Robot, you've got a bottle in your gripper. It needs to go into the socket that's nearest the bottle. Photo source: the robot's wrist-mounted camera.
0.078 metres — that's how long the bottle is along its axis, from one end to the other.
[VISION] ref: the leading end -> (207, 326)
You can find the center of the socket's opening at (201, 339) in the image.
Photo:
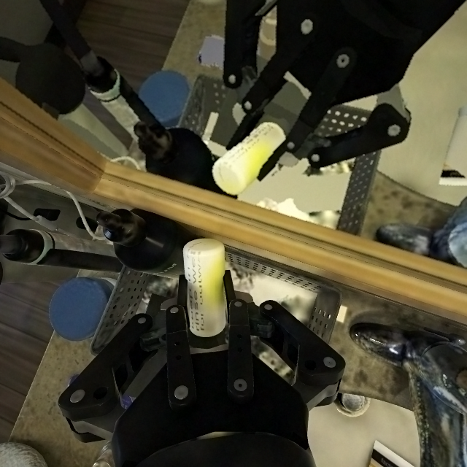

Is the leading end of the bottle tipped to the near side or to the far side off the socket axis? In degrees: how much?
far side, 13 deg
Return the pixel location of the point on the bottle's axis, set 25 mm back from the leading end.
(206, 302)
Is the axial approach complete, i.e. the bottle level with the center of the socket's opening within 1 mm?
no
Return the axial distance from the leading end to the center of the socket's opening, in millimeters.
14.7 mm
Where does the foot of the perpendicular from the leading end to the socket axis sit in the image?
(207, 325)
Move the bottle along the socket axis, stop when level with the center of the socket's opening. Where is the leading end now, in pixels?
(201, 340)
